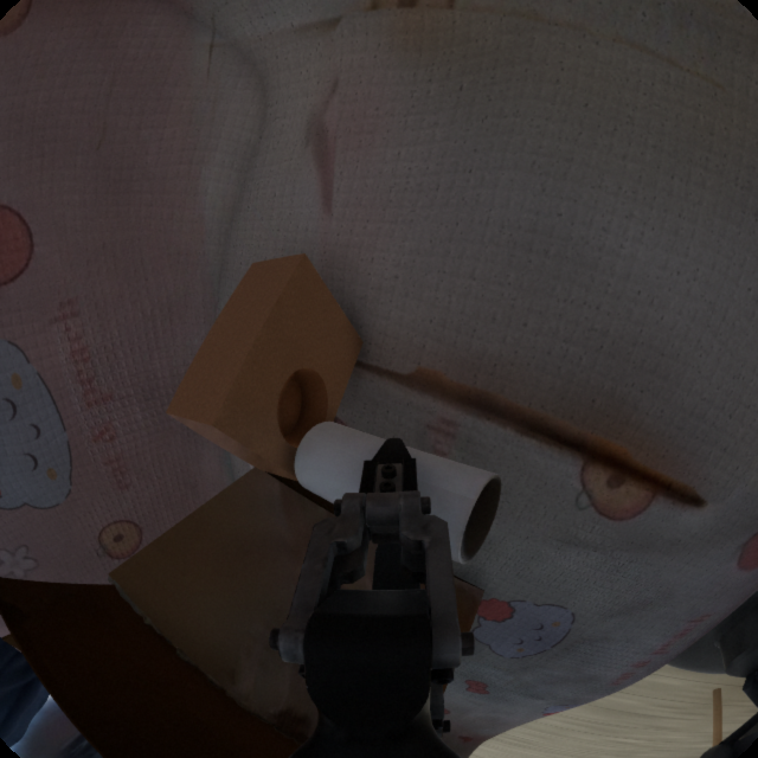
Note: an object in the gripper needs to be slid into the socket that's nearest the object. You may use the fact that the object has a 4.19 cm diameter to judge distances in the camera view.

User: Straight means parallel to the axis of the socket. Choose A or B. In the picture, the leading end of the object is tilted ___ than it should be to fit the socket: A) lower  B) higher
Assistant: B
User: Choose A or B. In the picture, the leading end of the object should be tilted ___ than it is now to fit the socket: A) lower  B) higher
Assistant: A
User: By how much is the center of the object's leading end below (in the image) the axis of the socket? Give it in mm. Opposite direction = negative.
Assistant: +25
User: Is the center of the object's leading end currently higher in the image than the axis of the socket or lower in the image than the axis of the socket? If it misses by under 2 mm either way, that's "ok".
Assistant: Lower
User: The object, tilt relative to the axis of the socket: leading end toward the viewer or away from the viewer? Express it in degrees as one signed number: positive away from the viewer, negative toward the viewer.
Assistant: +9
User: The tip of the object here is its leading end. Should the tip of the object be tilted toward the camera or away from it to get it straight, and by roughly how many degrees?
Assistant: Toward the camera, 9°
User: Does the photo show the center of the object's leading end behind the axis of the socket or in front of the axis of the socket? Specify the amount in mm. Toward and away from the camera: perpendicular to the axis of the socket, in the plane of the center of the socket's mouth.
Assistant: Behind, 15 mm
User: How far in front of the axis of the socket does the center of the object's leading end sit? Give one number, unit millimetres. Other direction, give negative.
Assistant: -15
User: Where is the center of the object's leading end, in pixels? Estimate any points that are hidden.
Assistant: (322, 456)
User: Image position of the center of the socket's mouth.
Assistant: (304, 408)
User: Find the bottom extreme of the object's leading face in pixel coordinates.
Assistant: (313, 490)
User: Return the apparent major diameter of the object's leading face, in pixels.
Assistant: 72 px
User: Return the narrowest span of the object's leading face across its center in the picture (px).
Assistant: 49 px
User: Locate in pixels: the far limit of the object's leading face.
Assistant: (345, 459)
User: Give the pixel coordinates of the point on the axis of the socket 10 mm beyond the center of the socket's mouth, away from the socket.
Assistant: (319, 410)
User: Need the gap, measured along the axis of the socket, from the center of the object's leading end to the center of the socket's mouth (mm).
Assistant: 8 mm
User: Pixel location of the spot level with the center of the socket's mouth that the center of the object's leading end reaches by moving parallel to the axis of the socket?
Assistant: (312, 454)
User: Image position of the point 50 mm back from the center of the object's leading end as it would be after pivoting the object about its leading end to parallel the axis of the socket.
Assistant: (402, 473)
